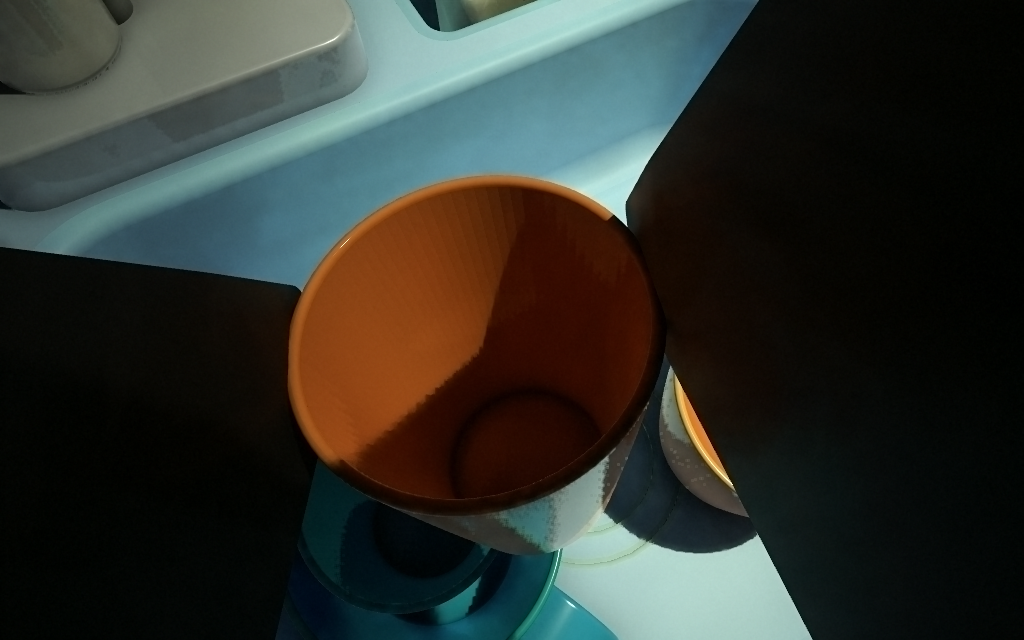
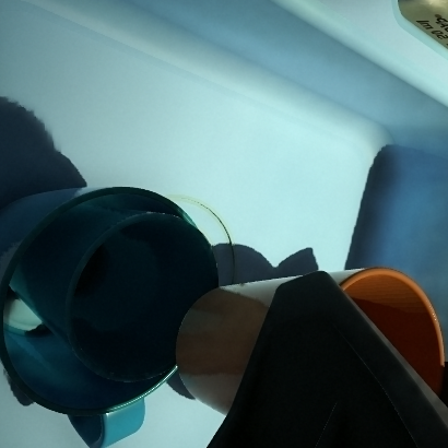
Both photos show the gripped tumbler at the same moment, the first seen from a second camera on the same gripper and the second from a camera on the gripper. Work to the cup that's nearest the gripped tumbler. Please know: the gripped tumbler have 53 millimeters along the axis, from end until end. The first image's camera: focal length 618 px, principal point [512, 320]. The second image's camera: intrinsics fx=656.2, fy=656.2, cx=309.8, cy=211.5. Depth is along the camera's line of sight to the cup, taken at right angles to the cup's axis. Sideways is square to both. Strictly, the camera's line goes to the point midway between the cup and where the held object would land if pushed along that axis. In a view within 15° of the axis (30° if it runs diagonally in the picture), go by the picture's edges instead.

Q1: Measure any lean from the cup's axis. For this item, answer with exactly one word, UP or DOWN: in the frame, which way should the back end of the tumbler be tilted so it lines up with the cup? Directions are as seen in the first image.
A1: DOWN
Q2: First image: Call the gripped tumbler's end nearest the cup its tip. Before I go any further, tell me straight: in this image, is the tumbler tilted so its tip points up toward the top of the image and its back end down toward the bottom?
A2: No
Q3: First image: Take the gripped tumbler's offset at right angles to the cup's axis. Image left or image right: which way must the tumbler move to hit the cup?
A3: Image left
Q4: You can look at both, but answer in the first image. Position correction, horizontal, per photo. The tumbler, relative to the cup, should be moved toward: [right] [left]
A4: Left
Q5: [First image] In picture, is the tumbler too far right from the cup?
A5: Yes
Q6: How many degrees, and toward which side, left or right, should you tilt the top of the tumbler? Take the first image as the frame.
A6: 11 degrees, right
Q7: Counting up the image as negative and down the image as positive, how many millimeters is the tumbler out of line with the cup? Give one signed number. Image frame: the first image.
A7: -3 mm
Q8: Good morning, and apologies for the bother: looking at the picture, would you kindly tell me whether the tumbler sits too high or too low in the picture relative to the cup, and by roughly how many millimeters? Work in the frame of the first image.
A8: Too high, by 3 mm
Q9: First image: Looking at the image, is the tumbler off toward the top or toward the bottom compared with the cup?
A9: It's off toward the top of the image.
